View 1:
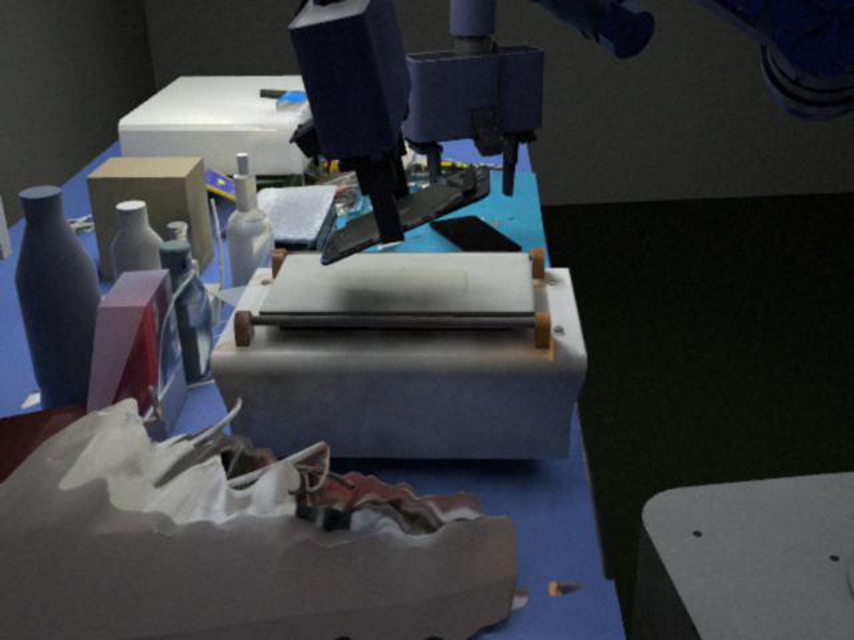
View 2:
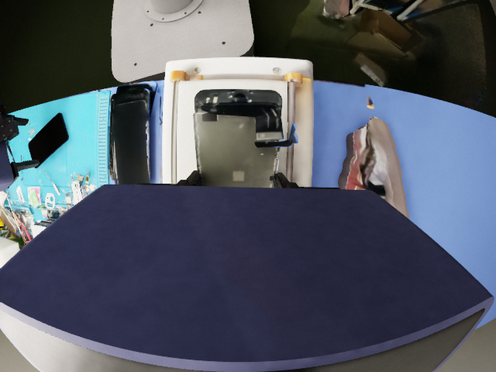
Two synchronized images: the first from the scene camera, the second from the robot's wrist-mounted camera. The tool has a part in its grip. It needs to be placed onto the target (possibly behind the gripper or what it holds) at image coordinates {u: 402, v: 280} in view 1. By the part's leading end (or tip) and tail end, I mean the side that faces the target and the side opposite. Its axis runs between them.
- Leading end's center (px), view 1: (406, 217)
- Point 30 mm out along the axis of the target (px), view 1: (401, 242)
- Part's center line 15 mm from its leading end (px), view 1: (397, 199)
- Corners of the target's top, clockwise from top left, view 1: (286, 253), (529, 252), (537, 311), (257, 311)
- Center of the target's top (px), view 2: (230, 173)
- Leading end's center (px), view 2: (237, 173)
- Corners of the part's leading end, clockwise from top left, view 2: (194, 89), (282, 90), (268, 233), (206, 233)
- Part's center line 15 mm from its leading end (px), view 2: (237, 183)
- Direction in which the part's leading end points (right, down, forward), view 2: [-0.03, -0.55, 0.83]
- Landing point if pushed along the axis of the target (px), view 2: (241, 168)
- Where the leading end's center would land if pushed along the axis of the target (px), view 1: (408, 285)

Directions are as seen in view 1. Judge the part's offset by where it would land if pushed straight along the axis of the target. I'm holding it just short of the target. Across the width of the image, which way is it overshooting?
To the right.

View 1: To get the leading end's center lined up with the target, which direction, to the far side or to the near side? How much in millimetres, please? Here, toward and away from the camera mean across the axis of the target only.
Far side, 11.1 mm

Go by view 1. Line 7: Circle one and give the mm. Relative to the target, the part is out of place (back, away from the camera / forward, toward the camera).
Forward, toward the camera, 11.1 mm

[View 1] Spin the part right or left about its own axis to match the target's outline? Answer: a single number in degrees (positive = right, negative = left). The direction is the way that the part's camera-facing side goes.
1

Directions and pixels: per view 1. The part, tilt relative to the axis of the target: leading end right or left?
Right

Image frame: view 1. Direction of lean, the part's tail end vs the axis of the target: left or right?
Left

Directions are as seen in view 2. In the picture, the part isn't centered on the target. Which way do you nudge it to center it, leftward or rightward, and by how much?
Leftward, 10.8 mm

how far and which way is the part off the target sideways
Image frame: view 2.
10.8 mm right
